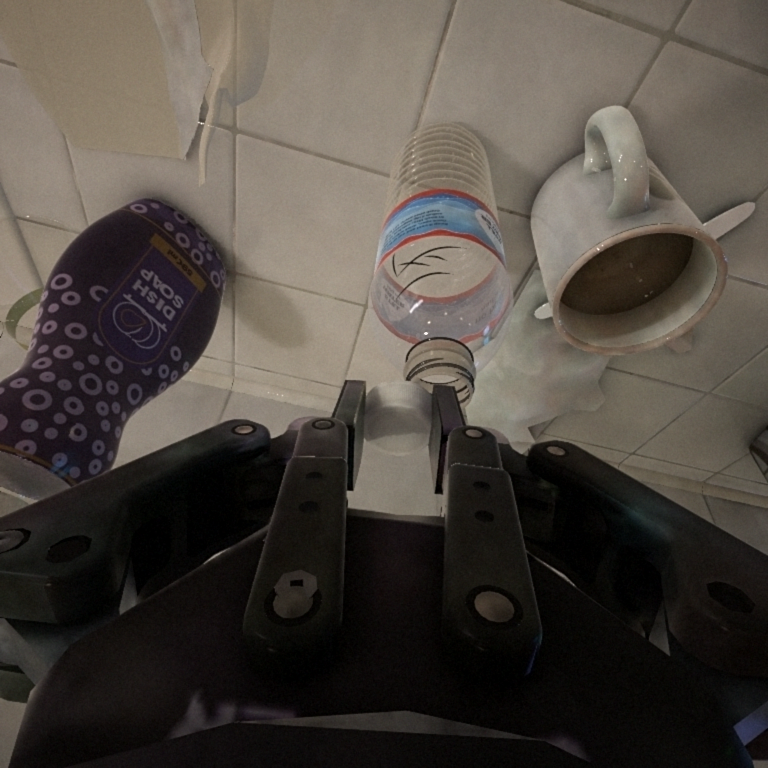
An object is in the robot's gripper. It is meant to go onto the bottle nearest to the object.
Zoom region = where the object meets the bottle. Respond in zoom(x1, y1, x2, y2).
zoom(300, 260, 520, 480)
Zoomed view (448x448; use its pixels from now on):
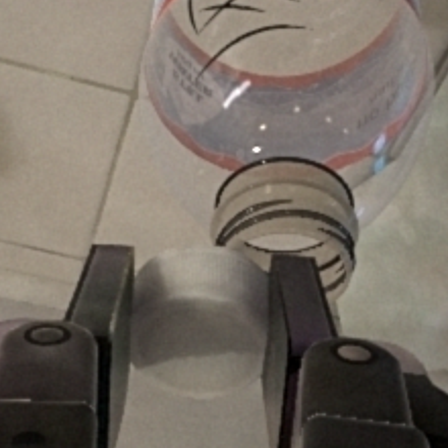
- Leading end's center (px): (202, 299)
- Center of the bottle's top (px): (283, 276)
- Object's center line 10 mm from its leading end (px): (199, 339)
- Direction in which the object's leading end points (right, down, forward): [0.08, -0.65, 0.76]
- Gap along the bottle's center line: 5 mm
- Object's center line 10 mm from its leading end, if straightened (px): (199, 344)
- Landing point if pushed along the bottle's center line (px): (204, 278)
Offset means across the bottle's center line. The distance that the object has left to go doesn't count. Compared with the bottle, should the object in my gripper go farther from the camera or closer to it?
It should go closer to the camera.
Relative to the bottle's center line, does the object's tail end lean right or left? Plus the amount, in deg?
0°
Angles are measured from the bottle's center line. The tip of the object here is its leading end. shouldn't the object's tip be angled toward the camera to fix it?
yes
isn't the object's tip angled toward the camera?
no
